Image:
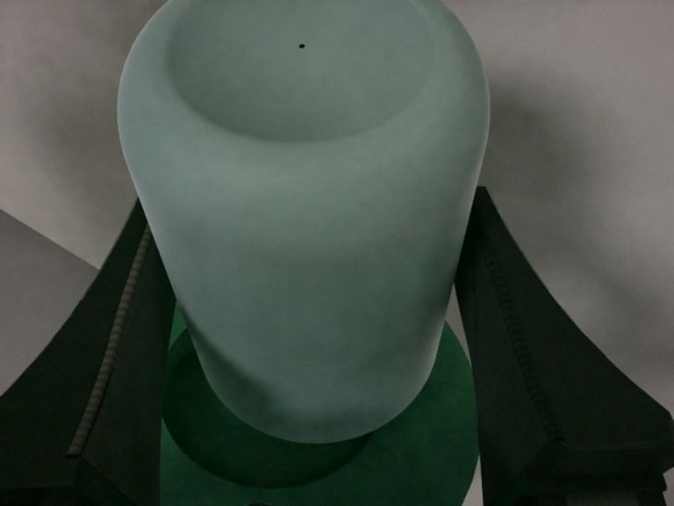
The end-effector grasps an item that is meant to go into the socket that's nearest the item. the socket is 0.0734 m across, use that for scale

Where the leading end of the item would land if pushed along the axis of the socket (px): (308, 381)
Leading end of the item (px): (318, 324)
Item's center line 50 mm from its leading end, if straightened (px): (339, 198)
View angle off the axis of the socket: 33.2°
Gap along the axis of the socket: 30.6 mm
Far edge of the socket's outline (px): (286, 296)

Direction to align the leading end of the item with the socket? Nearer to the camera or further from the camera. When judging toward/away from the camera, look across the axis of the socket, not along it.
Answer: Nearer

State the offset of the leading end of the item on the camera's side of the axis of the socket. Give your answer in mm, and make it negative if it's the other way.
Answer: -1.2
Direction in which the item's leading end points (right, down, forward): [0.00, 0.55, 0.83]
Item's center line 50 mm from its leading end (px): (312, 226)
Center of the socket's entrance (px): (273, 380)

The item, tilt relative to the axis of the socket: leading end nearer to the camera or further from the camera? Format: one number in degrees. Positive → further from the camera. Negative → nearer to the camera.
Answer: 11.7

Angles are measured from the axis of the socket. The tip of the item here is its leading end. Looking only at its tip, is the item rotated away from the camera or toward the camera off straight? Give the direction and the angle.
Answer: Away from the camera, 11.7°
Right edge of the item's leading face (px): (438, 334)
